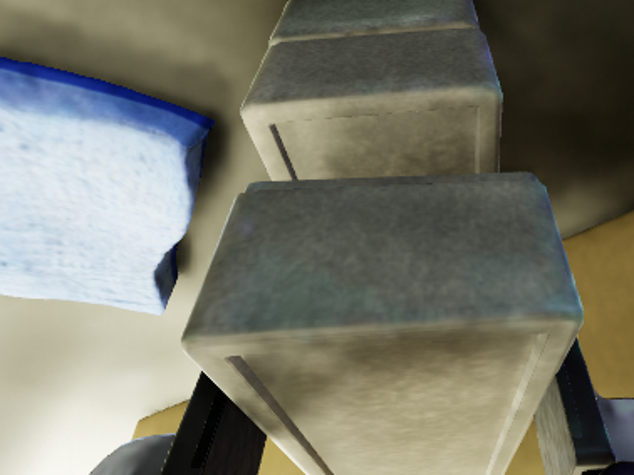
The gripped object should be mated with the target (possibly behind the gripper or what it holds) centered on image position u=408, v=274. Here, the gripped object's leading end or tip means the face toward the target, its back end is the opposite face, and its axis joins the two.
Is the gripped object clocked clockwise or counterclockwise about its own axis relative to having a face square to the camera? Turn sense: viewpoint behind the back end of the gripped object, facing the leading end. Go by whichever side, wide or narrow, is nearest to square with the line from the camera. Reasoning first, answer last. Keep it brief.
Across its leading end, its midline runs from (315, 339) to (501, 327)
Square to the camera, that would run from (314, 338) to (501, 329)
So it's rolled about 2° counterclockwise
=> Counterclockwise
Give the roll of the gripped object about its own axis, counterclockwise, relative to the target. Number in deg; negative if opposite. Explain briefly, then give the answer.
Across its leading end, its midline runs from (315, 339) to (501, 327)
Matched to the target, that would run from (317, 342) to (502, 324)
So it's rolled about 4° clockwise
=> -4
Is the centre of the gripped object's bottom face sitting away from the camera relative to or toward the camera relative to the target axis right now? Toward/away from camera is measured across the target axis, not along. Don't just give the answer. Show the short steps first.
Leading end at (410, 333), target at (408, 274)
Gap along the axis ≈ 16.2 mm
Pushed straight on, it lands at (409, 281)
Its miss has a component of 7.0 px away from the camera
Scale that way ≈ 1.84 px/mm
Offset = 7.0 / 1.84 = 3.8 mm
=> Away
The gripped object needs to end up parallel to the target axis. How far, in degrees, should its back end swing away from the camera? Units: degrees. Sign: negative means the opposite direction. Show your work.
If it were straight, the gripped object would be seen about 64° from end-on
It's seen about 65° from end-on
Its back end leans 65 - 64 = 1° away from the camera, so its leading end points toward the camera
=> -1
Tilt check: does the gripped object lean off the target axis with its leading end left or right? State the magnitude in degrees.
0°
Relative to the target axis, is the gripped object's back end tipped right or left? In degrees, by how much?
0°
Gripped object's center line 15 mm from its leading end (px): (410, 391)
